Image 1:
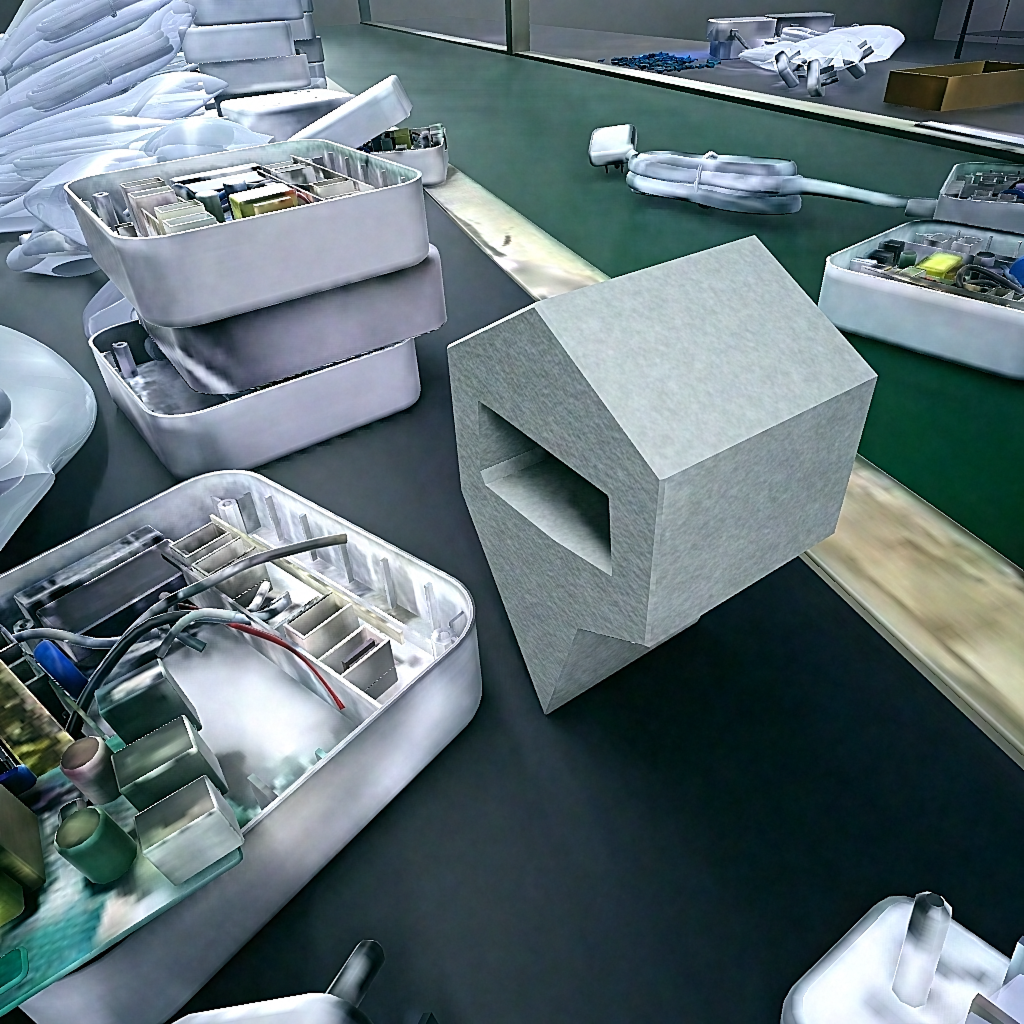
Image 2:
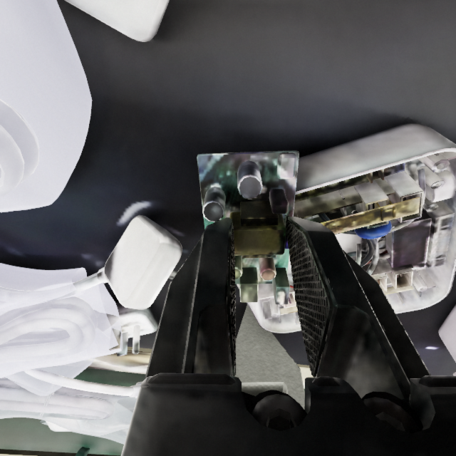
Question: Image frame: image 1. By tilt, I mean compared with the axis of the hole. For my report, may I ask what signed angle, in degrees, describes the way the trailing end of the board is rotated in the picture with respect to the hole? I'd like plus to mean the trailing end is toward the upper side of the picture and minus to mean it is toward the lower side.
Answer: -3°
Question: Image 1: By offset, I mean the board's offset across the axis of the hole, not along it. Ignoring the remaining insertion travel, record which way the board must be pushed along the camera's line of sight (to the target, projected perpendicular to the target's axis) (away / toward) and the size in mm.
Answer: Toward, 16.5 mm
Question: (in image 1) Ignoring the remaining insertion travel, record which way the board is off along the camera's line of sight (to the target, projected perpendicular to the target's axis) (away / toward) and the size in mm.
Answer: Away, 16.5 mm
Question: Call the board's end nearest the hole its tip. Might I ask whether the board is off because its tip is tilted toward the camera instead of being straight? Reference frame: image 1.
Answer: Yes
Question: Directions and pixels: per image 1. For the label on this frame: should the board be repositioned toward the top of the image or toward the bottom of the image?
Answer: Top
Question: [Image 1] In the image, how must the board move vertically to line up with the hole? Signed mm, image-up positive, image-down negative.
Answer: +15.2 mm
